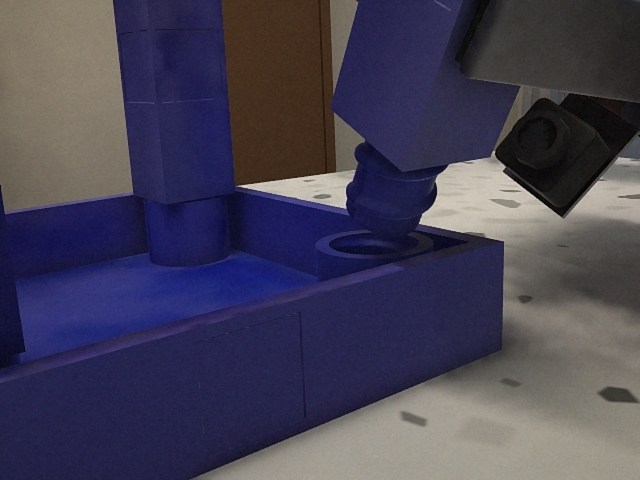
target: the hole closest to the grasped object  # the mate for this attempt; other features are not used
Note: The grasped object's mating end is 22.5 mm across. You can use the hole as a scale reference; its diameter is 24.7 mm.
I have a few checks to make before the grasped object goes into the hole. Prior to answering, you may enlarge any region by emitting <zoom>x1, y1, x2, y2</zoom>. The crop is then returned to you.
<zoom>230, 0, 570, 340</zoom>
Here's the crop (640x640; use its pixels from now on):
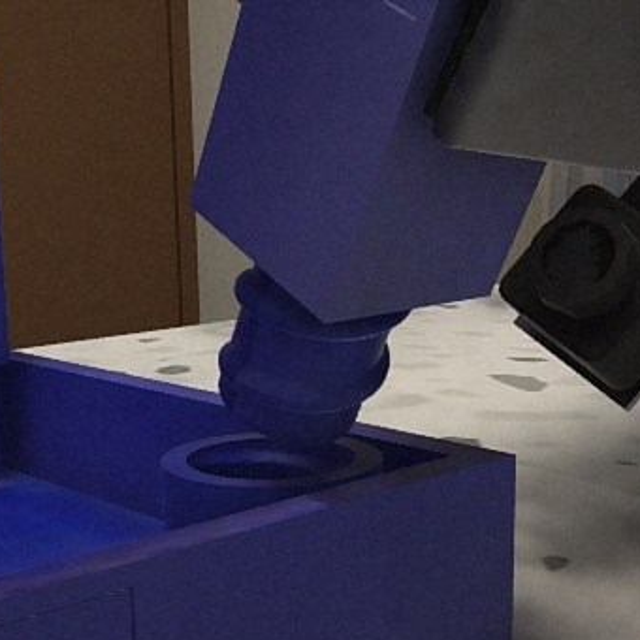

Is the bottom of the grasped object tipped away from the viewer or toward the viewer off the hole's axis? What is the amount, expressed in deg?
Away, 21 degrees
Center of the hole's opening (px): x=270, y=457
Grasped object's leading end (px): x=285, y=403
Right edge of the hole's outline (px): x=356, y=455
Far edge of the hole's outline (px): x=270, y=437
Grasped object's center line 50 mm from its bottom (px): x=398, y=76
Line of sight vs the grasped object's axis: 58 degrees
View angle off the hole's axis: 76 degrees
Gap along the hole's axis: 8.5 mm
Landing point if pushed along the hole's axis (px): x=286, y=460
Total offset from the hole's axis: 3.2 mm
